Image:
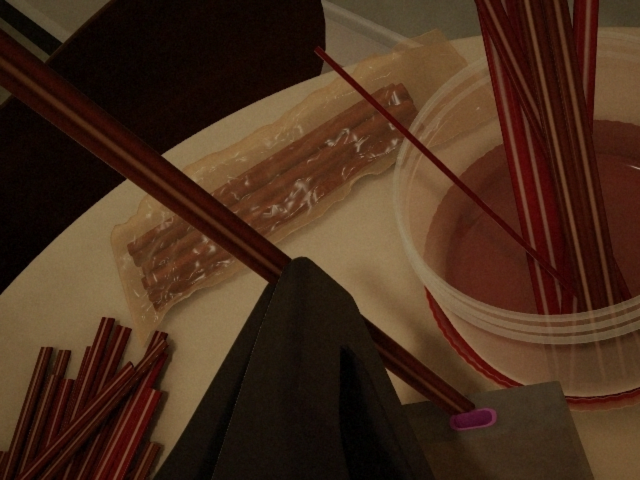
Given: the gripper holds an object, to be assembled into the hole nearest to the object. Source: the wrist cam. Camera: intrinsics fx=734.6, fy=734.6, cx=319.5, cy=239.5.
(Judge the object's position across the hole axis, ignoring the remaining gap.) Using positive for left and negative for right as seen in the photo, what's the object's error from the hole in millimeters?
+1.1 mm
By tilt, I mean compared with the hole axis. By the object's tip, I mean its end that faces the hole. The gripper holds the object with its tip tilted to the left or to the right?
The tip is tilted to the right.
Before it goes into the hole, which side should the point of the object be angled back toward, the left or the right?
It should be angled back toward the left.
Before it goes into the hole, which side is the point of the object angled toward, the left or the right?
It's angled toward the right.
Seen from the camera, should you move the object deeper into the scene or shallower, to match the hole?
Shallower
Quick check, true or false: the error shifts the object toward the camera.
False
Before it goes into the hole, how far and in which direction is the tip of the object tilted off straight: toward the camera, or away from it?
6° away from the camera
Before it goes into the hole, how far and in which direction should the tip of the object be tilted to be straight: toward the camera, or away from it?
6° toward the camera
